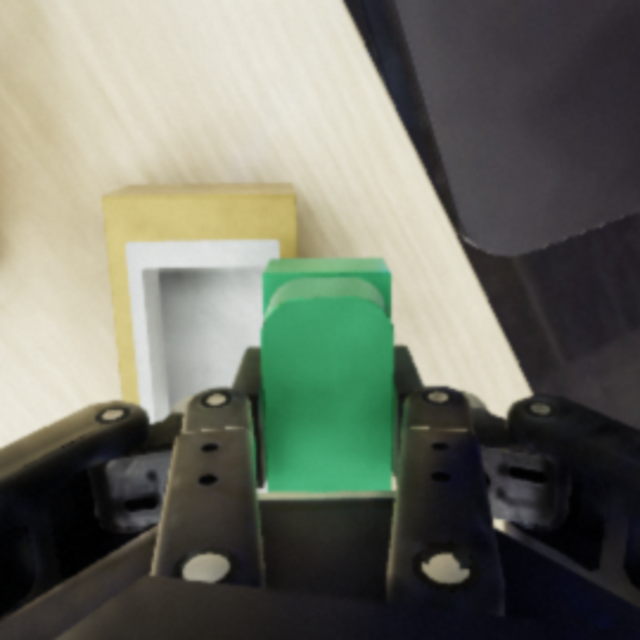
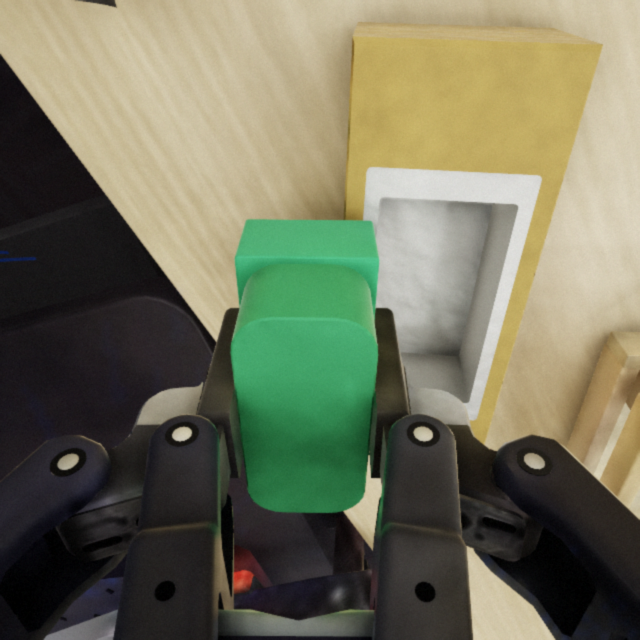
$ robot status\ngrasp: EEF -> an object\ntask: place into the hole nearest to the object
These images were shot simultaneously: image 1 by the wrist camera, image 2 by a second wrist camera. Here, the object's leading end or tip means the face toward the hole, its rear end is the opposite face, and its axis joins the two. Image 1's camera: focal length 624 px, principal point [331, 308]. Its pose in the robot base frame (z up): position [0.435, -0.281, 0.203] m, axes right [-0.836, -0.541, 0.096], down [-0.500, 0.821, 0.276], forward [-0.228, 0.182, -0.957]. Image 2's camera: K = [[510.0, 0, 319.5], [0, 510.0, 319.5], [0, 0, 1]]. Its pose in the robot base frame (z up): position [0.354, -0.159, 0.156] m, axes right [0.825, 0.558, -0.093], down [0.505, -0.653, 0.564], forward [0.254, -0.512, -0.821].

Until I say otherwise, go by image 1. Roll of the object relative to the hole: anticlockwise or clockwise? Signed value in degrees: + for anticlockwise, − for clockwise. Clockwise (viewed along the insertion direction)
1
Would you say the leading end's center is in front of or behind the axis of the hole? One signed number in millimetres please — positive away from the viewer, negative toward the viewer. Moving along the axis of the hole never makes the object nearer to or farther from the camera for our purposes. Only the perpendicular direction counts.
-4.6
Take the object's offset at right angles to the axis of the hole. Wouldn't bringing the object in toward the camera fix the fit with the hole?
No
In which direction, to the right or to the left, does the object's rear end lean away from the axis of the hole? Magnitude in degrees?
Left, 5 deg
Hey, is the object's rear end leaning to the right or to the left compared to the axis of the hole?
Left
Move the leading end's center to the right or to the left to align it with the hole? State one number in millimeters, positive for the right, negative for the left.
-32.8
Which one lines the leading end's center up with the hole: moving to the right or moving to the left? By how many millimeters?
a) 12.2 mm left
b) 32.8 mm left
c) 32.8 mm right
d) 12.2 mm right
b
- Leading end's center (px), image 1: [327, 368]
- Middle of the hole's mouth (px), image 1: [210, 379]
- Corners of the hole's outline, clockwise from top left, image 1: [141, 268], [266, 265], [272, 477], [160, 483]
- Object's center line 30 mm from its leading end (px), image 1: [328, 413]
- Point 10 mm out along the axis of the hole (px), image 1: [207, 393]
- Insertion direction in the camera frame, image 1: [-0.10, -0.28, 0.96]
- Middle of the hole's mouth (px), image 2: [429, 312]
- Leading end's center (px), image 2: [309, 324]
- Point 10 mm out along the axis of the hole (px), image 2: [433, 334]
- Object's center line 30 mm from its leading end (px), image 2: [306, 401]
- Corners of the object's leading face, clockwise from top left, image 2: [244, 219], [373, 220], [359, 405], [260, 404]
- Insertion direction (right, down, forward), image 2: [0.09, -0.56, 0.82]
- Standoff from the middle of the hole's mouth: 4.4 mm
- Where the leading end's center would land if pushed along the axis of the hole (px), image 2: [311, 315]
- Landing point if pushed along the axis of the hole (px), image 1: [326, 363]
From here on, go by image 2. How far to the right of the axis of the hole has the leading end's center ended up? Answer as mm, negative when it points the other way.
-33.0
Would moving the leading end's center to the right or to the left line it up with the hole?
Right
